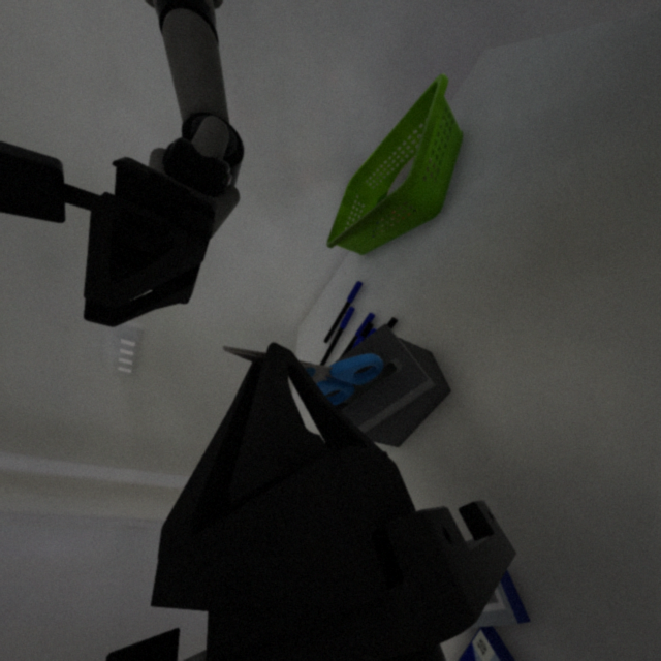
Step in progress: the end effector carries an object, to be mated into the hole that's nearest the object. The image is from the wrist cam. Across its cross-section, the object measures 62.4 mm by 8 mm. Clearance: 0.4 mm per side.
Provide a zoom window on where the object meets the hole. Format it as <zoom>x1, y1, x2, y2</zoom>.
<zoom>220, 260, 500, 540</zoom>
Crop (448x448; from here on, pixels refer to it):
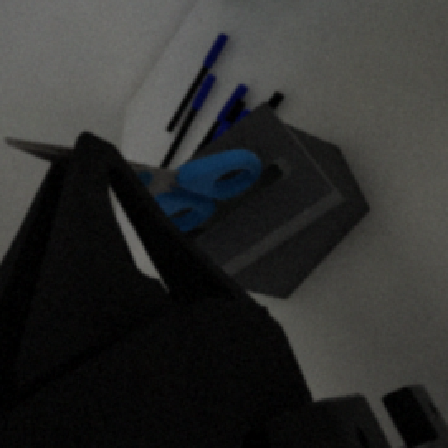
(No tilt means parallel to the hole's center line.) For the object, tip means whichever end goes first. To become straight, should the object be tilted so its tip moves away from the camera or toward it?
It should be tilted so its tip moves away from the camera.
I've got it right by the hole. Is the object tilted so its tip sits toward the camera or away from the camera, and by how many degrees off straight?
Tip toward the camera, 5°
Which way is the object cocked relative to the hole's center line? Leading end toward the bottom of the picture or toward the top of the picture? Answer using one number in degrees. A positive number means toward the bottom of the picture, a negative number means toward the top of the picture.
0
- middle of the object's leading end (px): (222, 199)
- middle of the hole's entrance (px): (231, 203)
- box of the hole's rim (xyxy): [184, 163, 281, 241]
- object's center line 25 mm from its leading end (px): (199, 193)
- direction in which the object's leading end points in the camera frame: [0.53, 0.29, 0.80]
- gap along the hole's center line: 4 mm
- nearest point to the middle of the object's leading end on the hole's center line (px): (228, 202)
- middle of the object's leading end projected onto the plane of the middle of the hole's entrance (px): (225, 200)
